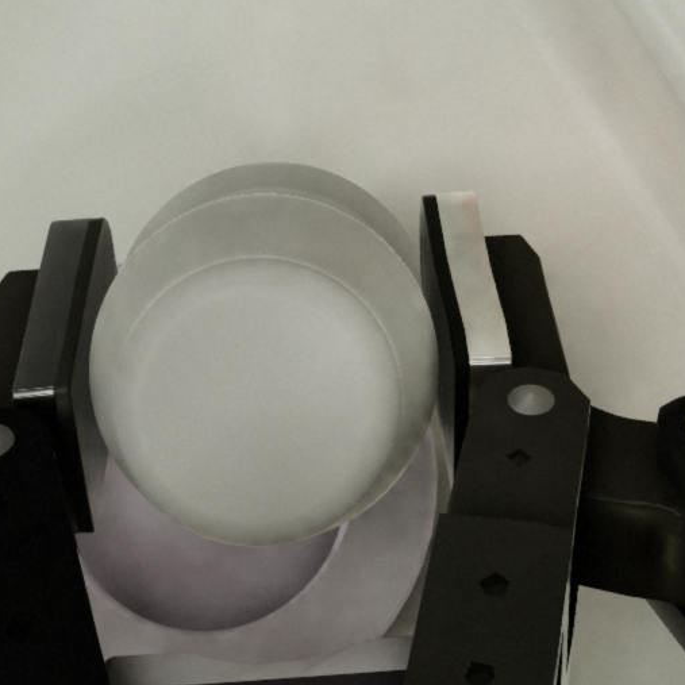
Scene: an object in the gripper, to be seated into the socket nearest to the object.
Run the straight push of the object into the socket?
No. Swing the object's top 16.5 degrees up in the image, pivoting on its lower end. Shift the object 10.0 mm left and 20.1 mm down in the image. Then slide it straight in.
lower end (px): [274, 321]
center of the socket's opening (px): [203, 477]
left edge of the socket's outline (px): [48, 476]
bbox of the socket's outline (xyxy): [48, 326, 355, 635]
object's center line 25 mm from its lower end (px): [269, 345]
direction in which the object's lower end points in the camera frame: [-0.04, -0.03, 1.00]

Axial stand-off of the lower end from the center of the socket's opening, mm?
Can't tell exactly when looking along the axis: roughly 1 to 25 mm. A side view would help.
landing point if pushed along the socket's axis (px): [272, 345]
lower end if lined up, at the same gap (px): [198, 466]
